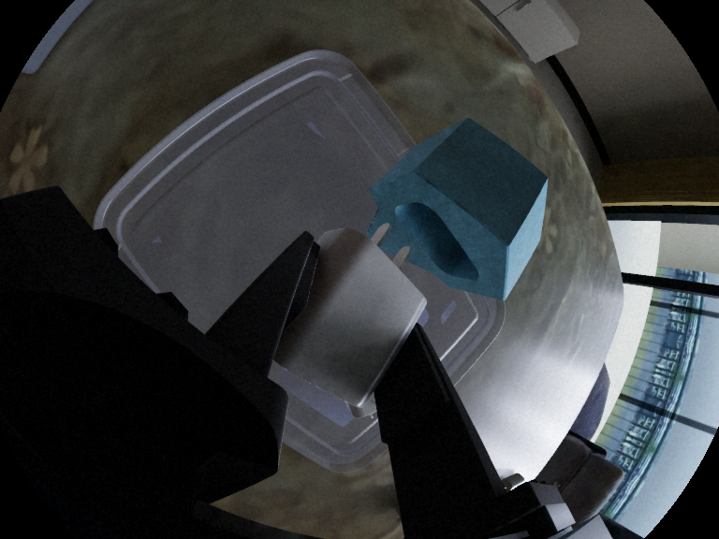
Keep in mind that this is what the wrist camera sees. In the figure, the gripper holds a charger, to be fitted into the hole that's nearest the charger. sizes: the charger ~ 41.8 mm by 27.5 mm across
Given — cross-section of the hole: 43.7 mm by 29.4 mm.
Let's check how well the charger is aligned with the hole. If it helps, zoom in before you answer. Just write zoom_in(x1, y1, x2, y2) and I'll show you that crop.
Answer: zoom_in(160, 80, 510, 430)
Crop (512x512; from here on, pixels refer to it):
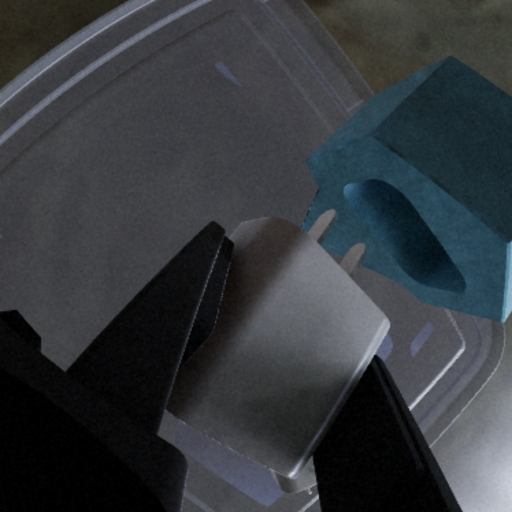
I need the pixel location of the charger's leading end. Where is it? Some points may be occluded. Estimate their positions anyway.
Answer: (348, 228)
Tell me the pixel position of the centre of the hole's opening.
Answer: (404, 239)
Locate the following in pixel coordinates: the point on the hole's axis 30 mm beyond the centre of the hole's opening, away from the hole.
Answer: (338, 317)
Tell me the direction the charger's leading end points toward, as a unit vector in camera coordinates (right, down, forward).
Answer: [0.54, -0.79, 0.30]
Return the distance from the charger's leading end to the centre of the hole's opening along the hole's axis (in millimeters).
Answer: 12.8
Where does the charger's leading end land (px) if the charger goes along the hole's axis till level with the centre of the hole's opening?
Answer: (378, 195)
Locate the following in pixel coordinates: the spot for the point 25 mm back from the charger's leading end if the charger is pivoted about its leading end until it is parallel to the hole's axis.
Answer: (282, 301)
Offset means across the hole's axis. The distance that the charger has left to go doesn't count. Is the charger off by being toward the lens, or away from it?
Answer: Toward the lens, 10.4 mm.
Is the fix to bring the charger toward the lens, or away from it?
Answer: Away from the lens, 10.4 mm.
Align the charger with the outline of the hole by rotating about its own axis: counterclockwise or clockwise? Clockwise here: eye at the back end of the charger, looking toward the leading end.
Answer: counterclockwise
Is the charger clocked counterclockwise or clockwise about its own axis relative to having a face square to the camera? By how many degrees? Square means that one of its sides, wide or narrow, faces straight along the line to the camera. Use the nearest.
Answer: 30.8° clockwise
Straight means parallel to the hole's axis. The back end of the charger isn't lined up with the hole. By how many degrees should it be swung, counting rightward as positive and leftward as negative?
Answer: -8.2°
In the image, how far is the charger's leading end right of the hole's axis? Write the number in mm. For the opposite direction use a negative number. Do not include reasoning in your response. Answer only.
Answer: -13.6
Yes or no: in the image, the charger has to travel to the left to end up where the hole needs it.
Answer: No
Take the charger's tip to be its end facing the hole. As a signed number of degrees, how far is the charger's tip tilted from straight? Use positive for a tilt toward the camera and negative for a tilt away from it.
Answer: -7.3°
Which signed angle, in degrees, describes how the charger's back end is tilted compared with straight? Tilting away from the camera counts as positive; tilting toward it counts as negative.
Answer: -7.3°
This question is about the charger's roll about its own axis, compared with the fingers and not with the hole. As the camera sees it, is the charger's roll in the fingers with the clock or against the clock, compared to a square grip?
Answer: with the clock
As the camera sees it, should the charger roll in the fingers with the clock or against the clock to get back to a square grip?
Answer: against the clock
